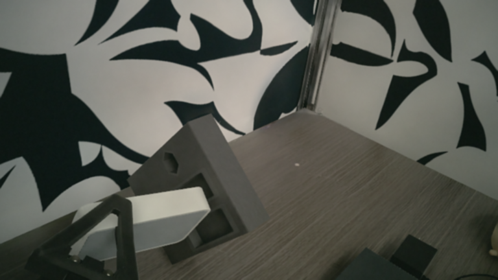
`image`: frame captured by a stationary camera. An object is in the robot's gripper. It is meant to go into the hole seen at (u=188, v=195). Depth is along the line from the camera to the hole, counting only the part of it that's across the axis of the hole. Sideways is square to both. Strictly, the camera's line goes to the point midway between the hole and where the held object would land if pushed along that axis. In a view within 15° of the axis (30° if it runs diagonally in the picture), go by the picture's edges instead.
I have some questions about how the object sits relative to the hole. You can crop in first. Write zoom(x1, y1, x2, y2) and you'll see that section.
zoom(50, 20, 310, 280)
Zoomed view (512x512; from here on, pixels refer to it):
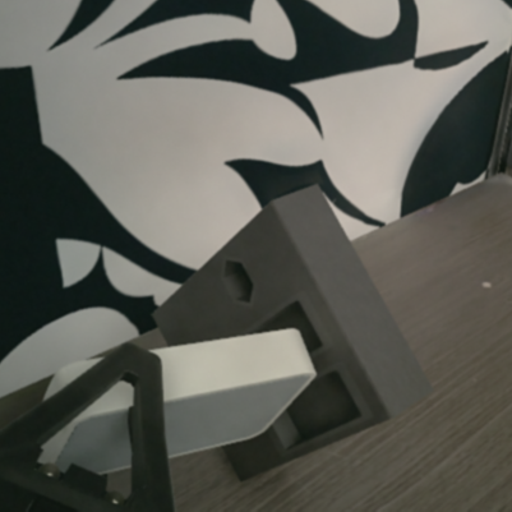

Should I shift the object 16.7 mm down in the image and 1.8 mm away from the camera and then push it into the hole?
Not yet. That move goes the wrong way. Swing the object's tail end 16° down in the image, pivoting on its leading end. Twist it 11° clockwise, as seen from its tail end. Shift the object 16.7 mm up in the image and 1.8 mm away from the camera. Then slide it straight in.

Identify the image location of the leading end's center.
[281, 383]

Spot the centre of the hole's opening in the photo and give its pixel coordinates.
[273, 346]

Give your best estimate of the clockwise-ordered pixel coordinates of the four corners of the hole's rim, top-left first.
[230, 347], [297, 298], [323, 345], [252, 388]

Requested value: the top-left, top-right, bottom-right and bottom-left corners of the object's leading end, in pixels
[301, 329], [319, 373], [263, 433], [248, 392]

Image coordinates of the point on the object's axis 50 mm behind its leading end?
[177, 404]

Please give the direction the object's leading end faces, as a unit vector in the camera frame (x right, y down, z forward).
[0.78, -0.06, 0.62]

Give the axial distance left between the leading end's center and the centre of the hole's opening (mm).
6.4 mm

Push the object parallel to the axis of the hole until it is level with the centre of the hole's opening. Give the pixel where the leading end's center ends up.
[292, 377]
